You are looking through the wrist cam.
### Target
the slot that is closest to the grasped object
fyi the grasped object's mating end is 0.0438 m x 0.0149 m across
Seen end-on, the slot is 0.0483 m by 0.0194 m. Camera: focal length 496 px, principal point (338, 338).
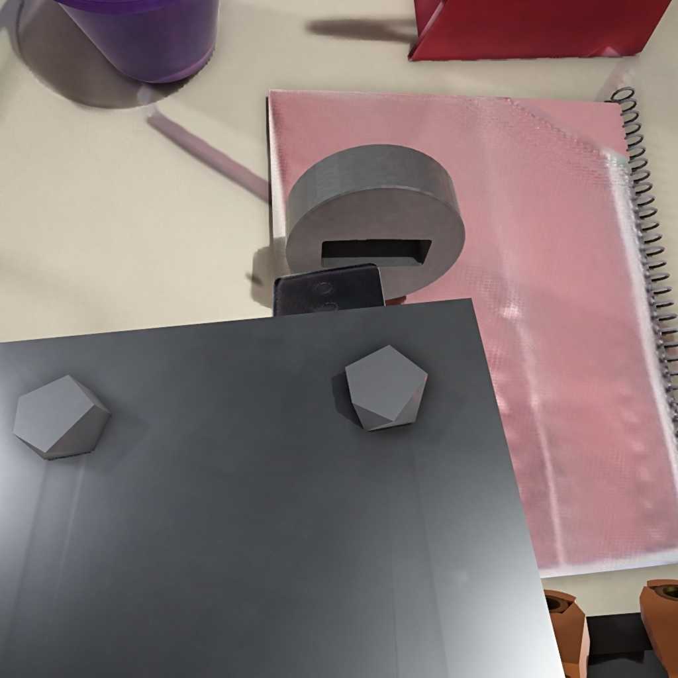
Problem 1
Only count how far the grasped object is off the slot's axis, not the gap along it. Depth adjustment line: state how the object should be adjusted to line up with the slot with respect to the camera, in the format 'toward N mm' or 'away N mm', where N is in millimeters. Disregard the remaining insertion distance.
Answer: away 7 mm
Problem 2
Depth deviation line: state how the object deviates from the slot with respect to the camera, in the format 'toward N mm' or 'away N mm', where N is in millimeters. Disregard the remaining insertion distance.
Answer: toward 7 mm
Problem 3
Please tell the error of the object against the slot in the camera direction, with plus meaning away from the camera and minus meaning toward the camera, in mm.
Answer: -7 mm
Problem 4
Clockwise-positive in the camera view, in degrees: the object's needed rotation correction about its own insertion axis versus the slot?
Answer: 11°
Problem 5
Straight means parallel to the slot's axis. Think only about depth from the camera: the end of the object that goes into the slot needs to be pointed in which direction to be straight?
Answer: Toward the camera
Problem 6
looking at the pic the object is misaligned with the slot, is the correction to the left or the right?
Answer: to the right
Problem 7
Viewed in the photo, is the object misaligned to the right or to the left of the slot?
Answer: Left
